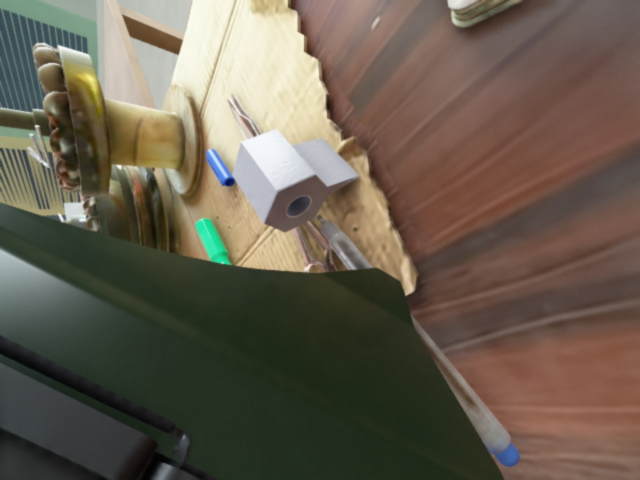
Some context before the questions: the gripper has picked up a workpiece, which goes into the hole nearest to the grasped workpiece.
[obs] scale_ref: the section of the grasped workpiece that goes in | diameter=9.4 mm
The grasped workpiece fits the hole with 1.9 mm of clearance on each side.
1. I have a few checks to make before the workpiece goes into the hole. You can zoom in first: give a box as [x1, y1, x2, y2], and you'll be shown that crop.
[270, 170, 370, 270]
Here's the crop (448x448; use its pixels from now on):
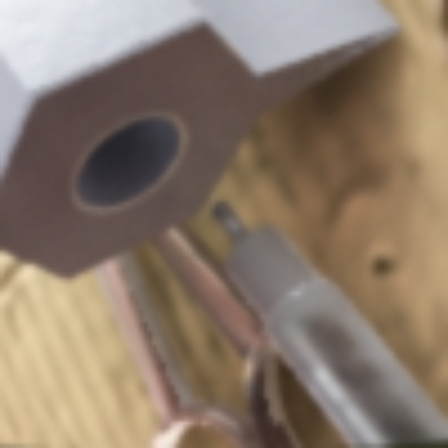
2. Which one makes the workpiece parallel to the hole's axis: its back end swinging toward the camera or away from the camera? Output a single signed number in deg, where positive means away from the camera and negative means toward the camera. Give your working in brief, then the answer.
If it were straight, the workpiece would be seen about 61° from end-on
It's seen about 61° from end-on
Its back end leans 61 - 61 = 0°
Answer: 0
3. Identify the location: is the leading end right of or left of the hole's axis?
Right
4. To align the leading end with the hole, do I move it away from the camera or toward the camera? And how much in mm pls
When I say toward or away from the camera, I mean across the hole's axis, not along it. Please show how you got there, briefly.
Leading end at x=215, y=204, hole at x=129, y=163
Gap along the axis ≈ 4.6 mm
Pushed straight in, it lands at x=194, y=177
Its miss has a component of 49.9 px away from the camera
Scale that way ≈ 4.69 px/mm
Offset = 49.9 / 4.69 = 10.6 mm
Answer: 10.6 mm toward
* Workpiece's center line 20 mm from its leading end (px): x=315, y=330
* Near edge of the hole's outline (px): x=107, y=136
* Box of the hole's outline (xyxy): [76, 117, 181, 207]
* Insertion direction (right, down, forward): [-0.55, -0.73, 0.40]
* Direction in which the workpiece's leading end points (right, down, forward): [-0.55, -0.73, 0.41]
